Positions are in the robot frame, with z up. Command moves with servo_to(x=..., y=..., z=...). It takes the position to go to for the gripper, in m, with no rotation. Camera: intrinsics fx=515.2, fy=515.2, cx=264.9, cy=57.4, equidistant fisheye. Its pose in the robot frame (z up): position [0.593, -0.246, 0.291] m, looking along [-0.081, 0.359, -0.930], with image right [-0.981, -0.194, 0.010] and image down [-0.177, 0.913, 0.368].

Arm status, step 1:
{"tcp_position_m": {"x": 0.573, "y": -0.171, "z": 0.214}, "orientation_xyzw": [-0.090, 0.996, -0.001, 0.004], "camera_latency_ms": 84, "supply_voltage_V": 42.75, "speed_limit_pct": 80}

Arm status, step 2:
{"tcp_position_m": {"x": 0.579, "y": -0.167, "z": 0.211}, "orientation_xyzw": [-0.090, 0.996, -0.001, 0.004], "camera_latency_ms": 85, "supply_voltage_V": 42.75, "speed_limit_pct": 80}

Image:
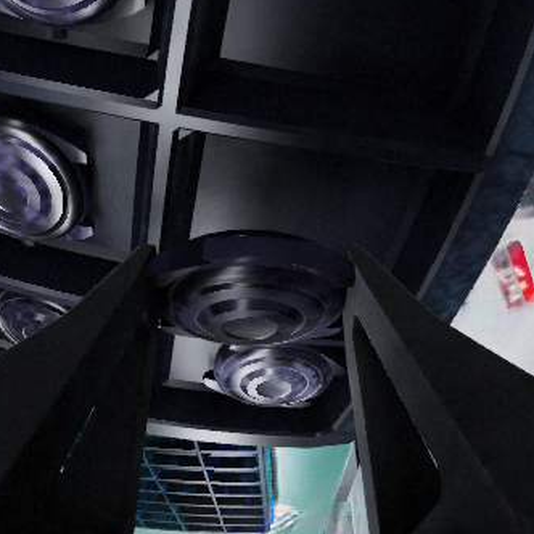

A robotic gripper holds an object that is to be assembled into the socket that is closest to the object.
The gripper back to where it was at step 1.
servo_to(x=0.573, y=-0.171, z=0.214)
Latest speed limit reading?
80%
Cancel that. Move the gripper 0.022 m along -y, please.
servo_to(x=0.579, y=-0.189, z=0.211)
